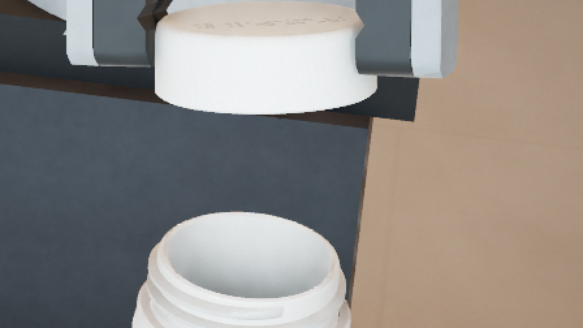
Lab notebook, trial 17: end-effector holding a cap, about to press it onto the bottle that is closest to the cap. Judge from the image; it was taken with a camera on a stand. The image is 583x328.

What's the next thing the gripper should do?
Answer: Tilt the cap's back end 6 deg to the right and 13 deg nearer to the camera, pivoting on its lower end. Then push it straight on.
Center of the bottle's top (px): (249, 254)
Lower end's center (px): (266, 90)
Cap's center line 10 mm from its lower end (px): (265, 34)
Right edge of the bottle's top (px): (341, 263)
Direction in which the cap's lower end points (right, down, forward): [0.02, 0.98, 0.22]
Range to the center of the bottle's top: 41.5 cm
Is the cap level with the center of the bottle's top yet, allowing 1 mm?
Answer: No
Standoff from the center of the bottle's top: 33.0 mm
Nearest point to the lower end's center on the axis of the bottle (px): (264, 90)
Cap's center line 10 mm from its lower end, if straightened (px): (270, 38)
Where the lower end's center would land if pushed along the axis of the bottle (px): (250, 254)
